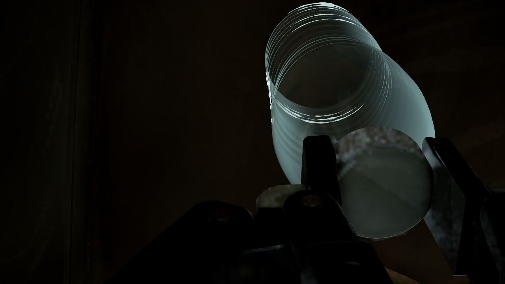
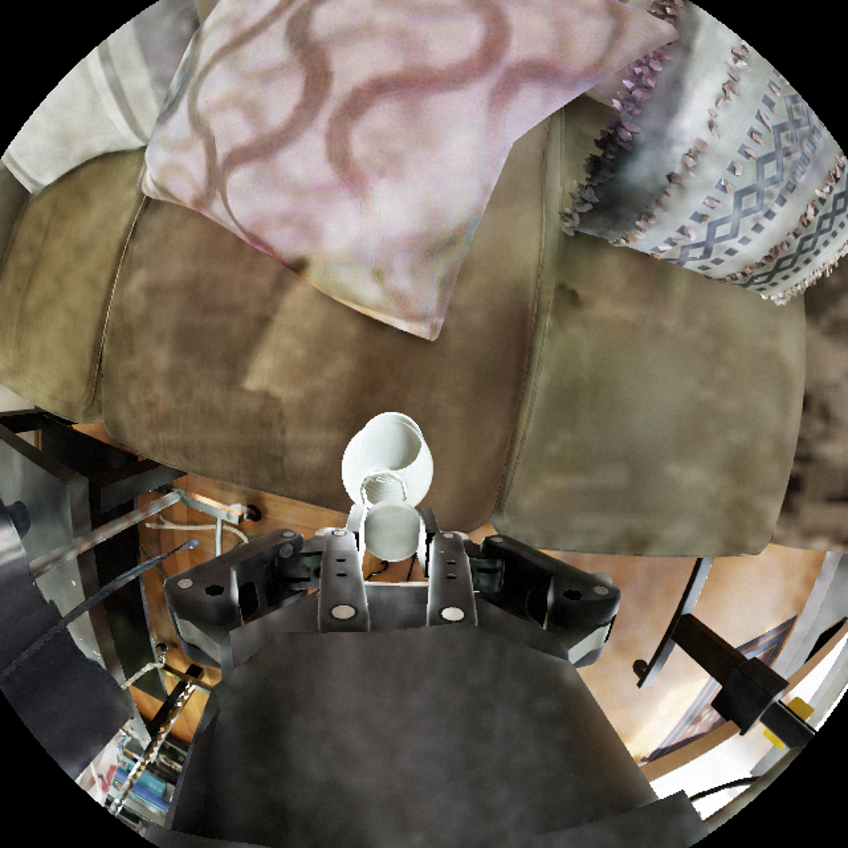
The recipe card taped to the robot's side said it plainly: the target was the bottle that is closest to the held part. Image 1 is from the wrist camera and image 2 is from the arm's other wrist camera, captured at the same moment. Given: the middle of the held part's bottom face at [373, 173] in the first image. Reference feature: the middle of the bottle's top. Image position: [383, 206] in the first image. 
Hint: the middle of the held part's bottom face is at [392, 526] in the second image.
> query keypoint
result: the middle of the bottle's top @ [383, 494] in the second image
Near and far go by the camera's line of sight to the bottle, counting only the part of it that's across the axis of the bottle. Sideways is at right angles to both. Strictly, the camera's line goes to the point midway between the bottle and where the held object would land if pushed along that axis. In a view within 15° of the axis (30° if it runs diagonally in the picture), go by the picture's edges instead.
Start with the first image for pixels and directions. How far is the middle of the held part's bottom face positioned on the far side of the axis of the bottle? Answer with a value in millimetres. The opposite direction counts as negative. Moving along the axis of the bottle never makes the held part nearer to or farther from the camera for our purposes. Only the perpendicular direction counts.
-15.5

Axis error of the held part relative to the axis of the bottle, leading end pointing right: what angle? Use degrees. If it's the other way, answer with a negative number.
1
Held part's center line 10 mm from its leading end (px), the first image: [379, 190]
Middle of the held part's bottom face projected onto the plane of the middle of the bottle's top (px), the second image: [392, 521]
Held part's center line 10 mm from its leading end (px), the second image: [392, 533]
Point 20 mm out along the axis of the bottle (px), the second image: [381, 507]

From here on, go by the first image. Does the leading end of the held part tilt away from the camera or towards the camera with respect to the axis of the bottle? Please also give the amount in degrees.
Towards, 1°

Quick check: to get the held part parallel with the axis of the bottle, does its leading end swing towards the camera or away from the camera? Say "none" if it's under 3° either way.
none
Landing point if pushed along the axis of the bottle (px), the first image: [368, 163]
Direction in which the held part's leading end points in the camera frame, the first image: [0.02, -0.40, 0.91]

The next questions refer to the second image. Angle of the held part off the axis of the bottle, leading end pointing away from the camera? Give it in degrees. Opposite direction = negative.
2
